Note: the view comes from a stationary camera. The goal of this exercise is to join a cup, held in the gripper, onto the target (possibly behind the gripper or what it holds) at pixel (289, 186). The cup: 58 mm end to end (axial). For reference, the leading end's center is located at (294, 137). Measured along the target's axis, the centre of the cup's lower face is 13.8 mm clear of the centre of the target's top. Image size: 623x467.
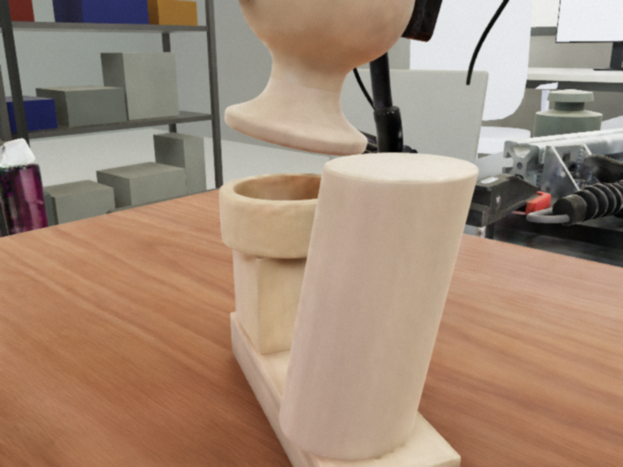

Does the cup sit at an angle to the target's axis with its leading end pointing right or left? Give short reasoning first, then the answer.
Leading end at (294, 137)
30 mm back along its center line: (317, 30)
If it were straight, that would be at (293, 27)
The difference has a component of 24.3 px right
At about 3.64 px/mm, that's 24.3 / 3.64 = 6.7 mm
Its rear end leans asin(6.7 / 30) = 13° that way, so its leading end points left
Answer: left
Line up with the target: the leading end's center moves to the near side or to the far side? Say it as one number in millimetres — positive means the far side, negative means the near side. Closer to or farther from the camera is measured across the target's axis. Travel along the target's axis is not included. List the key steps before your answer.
Leading end at (294, 137), target at (289, 186)
Gap along the axis ≈ 13.8 mm
Pushed straight on, it lands at (295, 183)
Its miss has a component of 2.8 px to the far side
Scale that way ≈ 0.75 px/mm
Offset = 2.8 / 0.75 = 3.7 mm
Answer: -3.7
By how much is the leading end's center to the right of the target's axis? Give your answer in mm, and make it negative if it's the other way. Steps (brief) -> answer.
Leading end at (294, 137), target at (289, 186)
Gap along the axis ≈ 13.8 mm
Pushed straight on, it lands at (295, 183)
Its miss has a component of 6.0 px right
Scale that way ≈ 3.41 px/mm
Offset = 6.0 / 3.41 = 1.8 mm
Answer: 1.8
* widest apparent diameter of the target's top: 140 px
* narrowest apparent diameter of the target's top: 31 px
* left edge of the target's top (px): (218, 187)
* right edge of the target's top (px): (359, 185)
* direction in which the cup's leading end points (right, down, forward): [-0.22, 0.93, 0.30]
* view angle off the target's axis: 77 degrees
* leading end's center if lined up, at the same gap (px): (288, 139)
